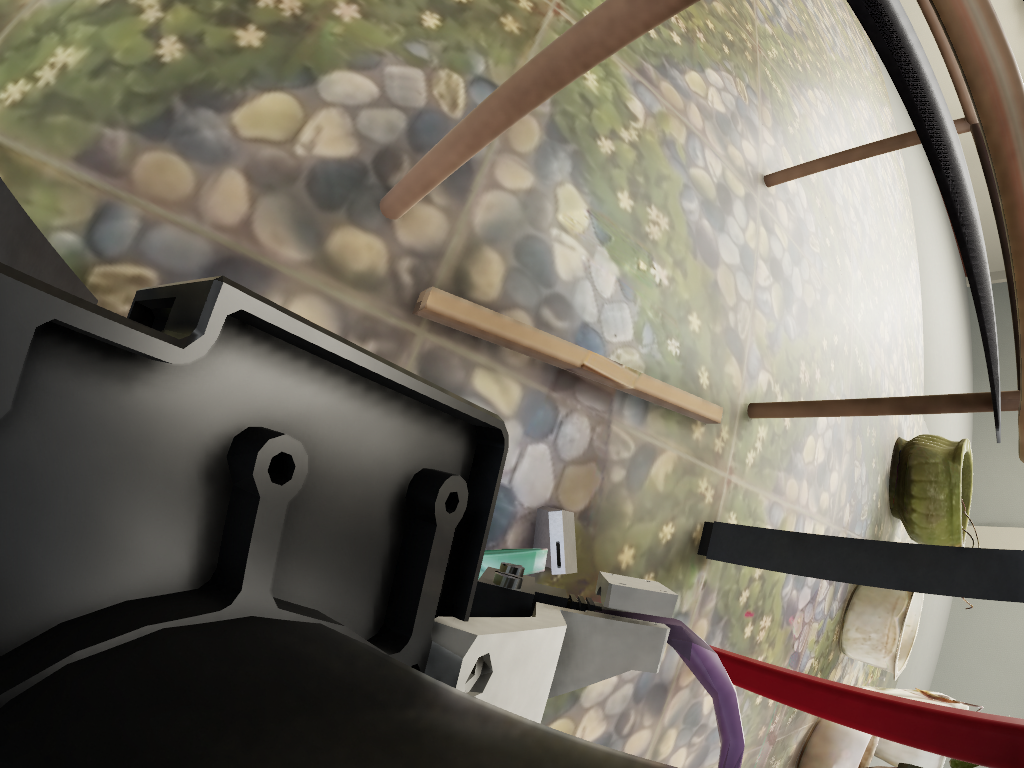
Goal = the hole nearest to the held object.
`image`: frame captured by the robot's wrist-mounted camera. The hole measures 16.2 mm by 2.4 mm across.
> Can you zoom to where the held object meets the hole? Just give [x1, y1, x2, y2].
[490, 500, 590, 600]
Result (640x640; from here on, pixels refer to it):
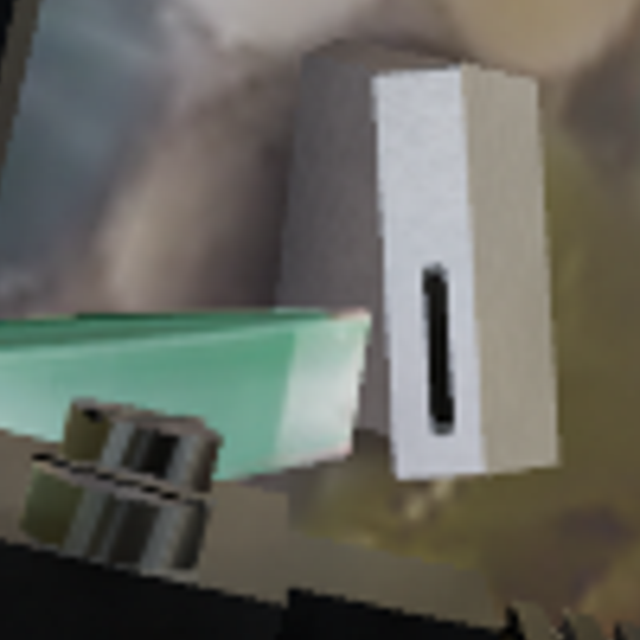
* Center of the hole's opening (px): (438, 350)
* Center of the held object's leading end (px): (353, 383)
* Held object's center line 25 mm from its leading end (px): (245, 392)
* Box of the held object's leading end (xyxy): [333, 308, 372, 457]
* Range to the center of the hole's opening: 36.1 cm
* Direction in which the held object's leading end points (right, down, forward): [0.45, 0.27, 0.85]
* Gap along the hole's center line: 30.1 mm
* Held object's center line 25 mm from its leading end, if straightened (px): (263, 387)
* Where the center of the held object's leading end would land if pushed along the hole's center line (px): (445, 378)
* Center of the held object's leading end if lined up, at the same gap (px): (345, 353)
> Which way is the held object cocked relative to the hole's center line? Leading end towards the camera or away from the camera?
Towards
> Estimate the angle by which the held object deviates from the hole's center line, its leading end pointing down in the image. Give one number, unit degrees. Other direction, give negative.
-1
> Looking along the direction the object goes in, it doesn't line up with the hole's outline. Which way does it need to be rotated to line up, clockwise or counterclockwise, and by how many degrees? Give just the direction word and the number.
counterclockwise 14
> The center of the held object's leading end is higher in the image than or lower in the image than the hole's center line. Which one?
Lower
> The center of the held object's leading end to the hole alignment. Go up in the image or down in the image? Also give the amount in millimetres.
3.1 mm up
